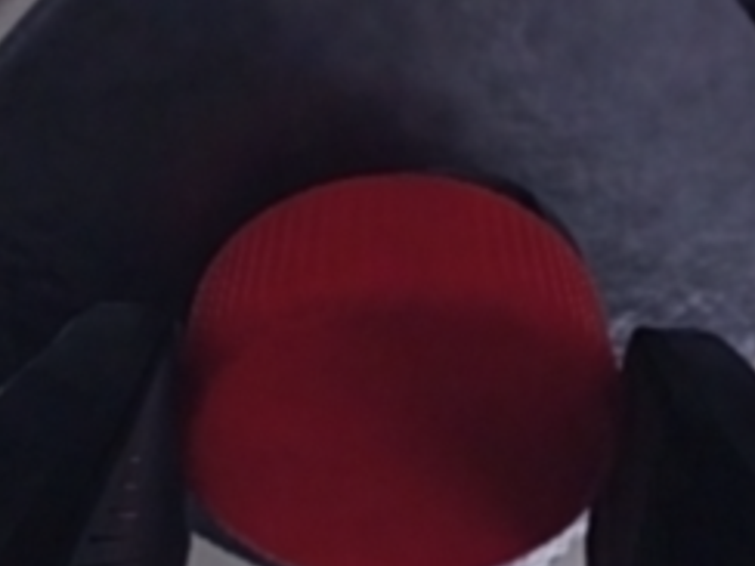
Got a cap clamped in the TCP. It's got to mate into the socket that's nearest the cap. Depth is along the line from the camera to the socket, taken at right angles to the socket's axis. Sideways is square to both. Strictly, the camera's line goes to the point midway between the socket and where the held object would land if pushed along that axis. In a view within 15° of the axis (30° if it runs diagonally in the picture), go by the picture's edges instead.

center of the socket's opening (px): [417, 343]
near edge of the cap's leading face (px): [302, 190]
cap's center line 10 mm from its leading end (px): [398, 445]
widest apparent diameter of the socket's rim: 378 px
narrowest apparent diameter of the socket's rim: 303 px
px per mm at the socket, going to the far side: 9.8
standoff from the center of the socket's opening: 6.2 mm
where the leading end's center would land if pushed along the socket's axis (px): [373, 310]
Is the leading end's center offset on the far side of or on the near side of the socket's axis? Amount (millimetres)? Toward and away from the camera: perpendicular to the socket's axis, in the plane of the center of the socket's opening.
4.9 mm to the near side
